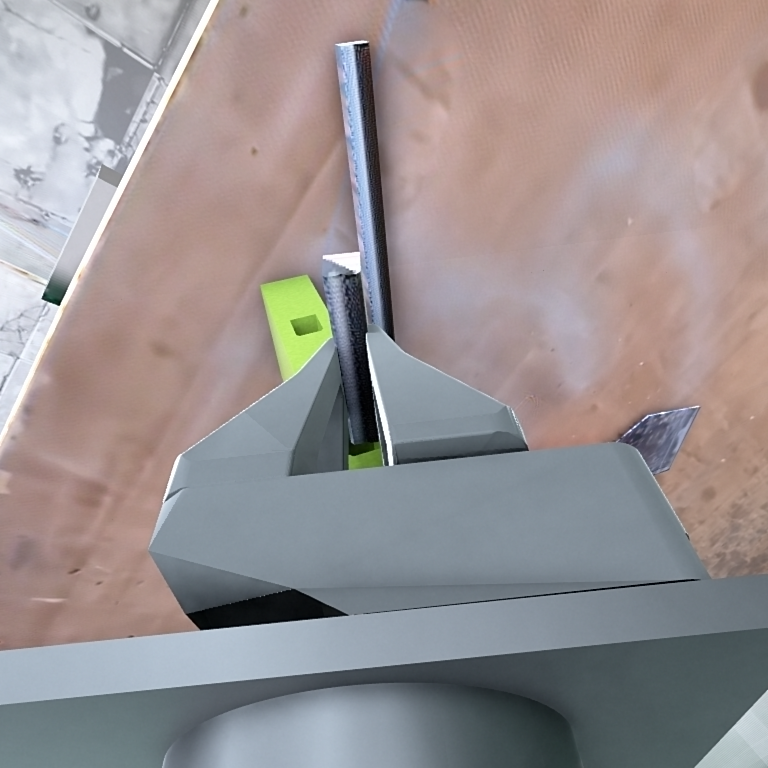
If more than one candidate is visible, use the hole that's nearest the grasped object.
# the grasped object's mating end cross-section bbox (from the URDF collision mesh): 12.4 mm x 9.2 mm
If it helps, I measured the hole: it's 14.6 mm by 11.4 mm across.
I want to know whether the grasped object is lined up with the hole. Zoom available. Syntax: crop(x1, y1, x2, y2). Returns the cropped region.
crop(270, 290, 460, 480)
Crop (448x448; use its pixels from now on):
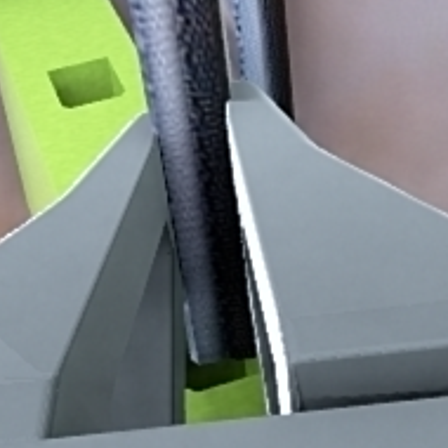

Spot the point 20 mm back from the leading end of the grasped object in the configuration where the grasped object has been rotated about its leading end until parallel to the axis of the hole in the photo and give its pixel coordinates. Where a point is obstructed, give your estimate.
[209, 209]

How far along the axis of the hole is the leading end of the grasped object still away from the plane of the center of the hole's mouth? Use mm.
1.2 mm

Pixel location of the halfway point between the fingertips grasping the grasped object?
[200, 139]

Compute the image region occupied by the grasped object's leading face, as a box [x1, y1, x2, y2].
[190, 297, 262, 365]

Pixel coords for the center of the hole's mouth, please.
[214, 346]

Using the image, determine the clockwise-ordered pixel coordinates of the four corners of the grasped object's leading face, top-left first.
[190, 304], [258, 297], [262, 358], [191, 365]

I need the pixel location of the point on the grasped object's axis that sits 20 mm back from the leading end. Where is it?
[208, 211]

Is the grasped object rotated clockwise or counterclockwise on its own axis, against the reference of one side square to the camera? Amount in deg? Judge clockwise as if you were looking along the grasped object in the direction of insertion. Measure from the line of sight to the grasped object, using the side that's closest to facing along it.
4° clockwise

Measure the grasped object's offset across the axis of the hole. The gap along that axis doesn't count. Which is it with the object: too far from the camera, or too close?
Too far from the camera, 1.5 mm.

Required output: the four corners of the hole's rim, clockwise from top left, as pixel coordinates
[157, 324], [237, 301], [273, 369], [188, 395]

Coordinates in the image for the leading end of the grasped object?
[225, 330]

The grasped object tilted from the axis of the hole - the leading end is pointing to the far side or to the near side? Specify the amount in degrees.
1° to the far side

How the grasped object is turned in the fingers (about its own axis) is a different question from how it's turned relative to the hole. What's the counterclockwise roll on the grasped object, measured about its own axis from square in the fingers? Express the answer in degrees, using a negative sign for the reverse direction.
0

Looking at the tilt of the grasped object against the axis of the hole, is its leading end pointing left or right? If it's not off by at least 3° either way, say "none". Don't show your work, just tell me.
none

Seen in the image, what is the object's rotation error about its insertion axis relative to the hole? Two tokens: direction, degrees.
clockwise 16

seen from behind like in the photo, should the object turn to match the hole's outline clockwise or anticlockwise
anticlockwise

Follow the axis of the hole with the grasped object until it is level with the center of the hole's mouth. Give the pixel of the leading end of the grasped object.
[226, 336]
